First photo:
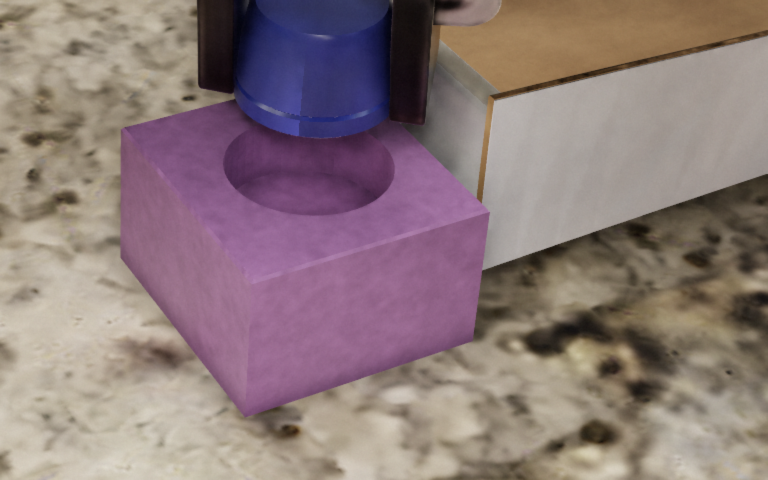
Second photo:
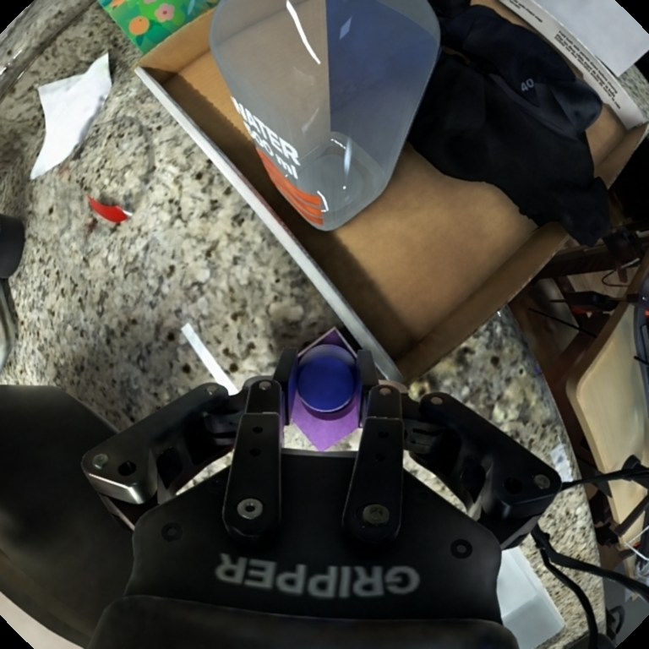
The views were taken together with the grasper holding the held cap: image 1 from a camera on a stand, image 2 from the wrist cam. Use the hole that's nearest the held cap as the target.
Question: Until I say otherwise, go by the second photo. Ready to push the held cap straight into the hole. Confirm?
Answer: Not yet. Shift the held cap 0.9 mm to the right and 12.6 mm toward the bottom of the picture. Then guide it straight in.
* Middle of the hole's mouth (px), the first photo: (309, 164)
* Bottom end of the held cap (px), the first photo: (315, 95)
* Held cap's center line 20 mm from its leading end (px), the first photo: (321, 6)
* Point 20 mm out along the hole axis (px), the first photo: (315, 76)
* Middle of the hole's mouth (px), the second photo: (329, 393)
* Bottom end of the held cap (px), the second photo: (327, 374)
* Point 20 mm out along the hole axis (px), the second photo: (328, 404)
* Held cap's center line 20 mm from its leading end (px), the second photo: (325, 383)
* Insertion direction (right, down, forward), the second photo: [0.04, -0.05, 1.00]
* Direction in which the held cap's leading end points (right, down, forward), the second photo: [0.04, -0.06, 1.00]
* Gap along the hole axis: 7.6 mm
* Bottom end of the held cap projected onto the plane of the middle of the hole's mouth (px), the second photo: (327, 371)
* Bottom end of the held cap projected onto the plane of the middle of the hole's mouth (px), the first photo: (313, 128)
